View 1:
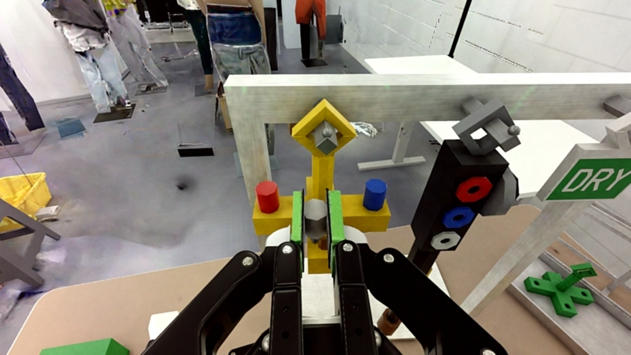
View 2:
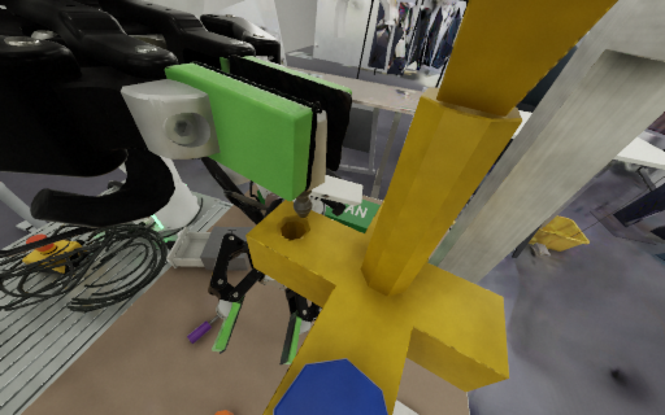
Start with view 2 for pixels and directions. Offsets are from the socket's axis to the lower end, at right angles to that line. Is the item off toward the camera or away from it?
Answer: away
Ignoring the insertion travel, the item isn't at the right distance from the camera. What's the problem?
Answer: It's too far from the camera.
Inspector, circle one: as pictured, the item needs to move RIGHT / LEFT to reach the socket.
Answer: Left
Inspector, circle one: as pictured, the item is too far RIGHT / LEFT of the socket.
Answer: Right
